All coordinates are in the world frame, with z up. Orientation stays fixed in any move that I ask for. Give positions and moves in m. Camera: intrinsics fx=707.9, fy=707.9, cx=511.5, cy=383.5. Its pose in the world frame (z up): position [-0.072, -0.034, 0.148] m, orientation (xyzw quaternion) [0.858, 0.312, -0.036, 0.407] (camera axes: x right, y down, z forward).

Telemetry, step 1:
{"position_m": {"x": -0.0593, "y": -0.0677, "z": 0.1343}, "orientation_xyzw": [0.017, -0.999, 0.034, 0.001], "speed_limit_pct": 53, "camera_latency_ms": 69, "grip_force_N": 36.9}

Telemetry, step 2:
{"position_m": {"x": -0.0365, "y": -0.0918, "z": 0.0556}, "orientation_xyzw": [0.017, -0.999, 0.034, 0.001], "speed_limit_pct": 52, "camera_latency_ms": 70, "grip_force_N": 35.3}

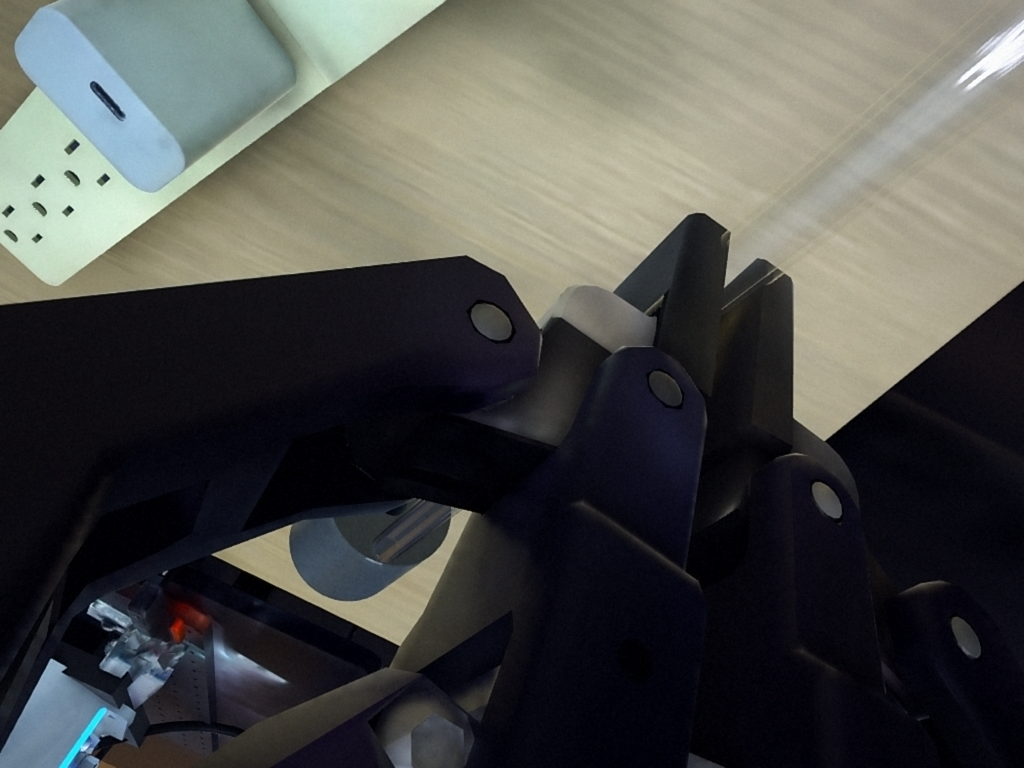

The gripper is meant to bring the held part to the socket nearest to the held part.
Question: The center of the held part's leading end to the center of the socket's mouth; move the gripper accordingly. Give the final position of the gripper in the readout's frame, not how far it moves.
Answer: {"x": -0.0414, "y": -0.0942, "z": 0.0380}
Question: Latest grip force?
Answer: 35.3 N
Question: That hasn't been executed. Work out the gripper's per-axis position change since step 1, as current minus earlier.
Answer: {"x": 0.0228, "y": -0.0241, "z": -0.0787}
